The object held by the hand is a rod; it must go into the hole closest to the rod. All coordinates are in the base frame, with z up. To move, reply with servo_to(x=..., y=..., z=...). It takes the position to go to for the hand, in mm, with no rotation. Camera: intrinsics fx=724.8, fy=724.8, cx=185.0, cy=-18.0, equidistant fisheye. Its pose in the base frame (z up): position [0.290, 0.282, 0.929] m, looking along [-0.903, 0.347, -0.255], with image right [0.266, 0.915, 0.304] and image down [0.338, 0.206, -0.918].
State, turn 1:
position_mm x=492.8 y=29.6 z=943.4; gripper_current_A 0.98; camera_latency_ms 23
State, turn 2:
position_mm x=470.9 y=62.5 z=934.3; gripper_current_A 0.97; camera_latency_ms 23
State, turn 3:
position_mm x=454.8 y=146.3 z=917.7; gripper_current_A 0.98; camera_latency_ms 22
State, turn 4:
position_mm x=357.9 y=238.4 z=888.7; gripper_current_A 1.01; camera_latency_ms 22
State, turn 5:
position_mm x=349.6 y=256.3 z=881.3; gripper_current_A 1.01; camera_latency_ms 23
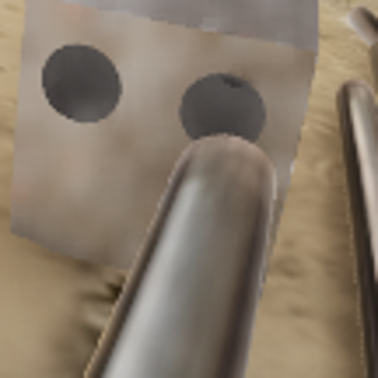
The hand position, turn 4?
x=357.9 y=238.4 z=888.7
